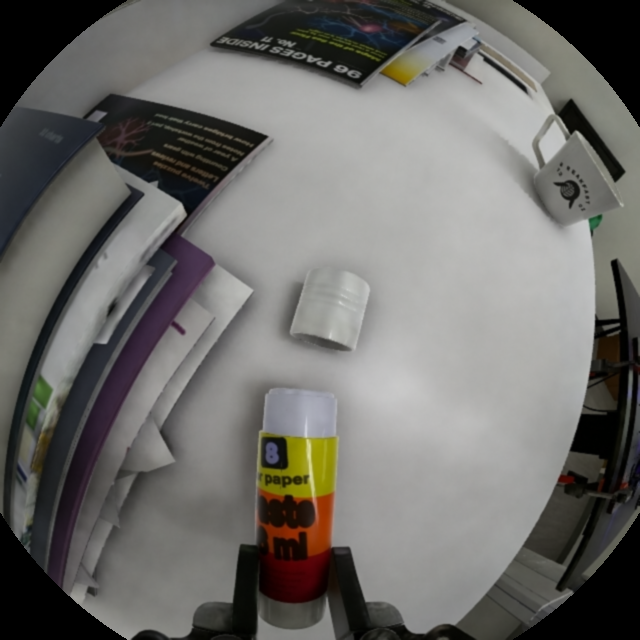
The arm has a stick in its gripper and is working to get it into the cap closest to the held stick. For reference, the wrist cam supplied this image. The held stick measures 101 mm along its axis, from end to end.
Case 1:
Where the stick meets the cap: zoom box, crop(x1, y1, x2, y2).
crop(90, 230, 470, 610)
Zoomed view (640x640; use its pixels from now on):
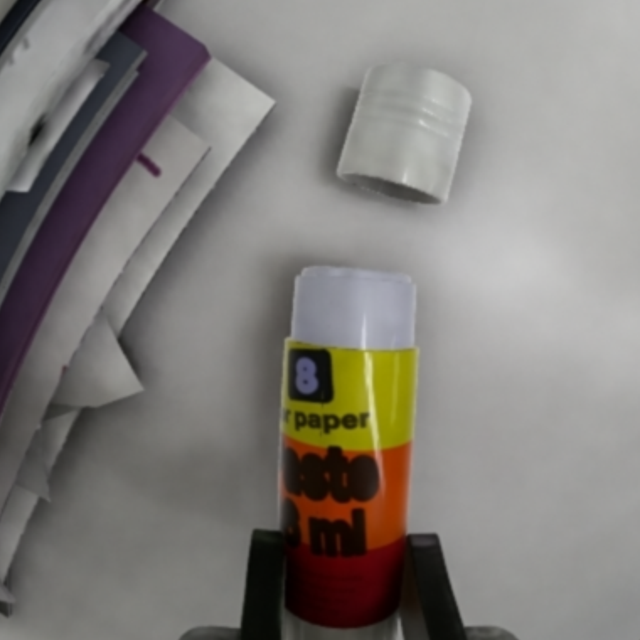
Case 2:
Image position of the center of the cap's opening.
(390, 189)
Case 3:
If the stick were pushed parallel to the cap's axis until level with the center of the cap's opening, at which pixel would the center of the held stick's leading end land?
(382, 180)
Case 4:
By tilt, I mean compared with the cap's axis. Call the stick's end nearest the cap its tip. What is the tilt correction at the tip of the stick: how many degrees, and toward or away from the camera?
9° toward the camera
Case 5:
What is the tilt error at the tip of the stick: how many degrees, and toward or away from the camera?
9° away from the camera
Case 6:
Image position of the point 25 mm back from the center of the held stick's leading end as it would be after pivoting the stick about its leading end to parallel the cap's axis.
(327, 375)
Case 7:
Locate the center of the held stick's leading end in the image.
(356, 273)
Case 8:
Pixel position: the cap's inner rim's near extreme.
(393, 181)
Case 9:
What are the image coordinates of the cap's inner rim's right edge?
(441, 203)
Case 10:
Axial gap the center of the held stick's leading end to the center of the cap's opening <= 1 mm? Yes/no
no
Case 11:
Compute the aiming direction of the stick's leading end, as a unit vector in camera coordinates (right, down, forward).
[0.05, -0.93, 0.36]
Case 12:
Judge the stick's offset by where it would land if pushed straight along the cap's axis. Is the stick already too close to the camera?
Yes
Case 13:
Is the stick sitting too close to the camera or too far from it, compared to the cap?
Too close
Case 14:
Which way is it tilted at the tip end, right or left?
left
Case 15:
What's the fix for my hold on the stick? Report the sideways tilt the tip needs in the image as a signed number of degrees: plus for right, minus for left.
12°
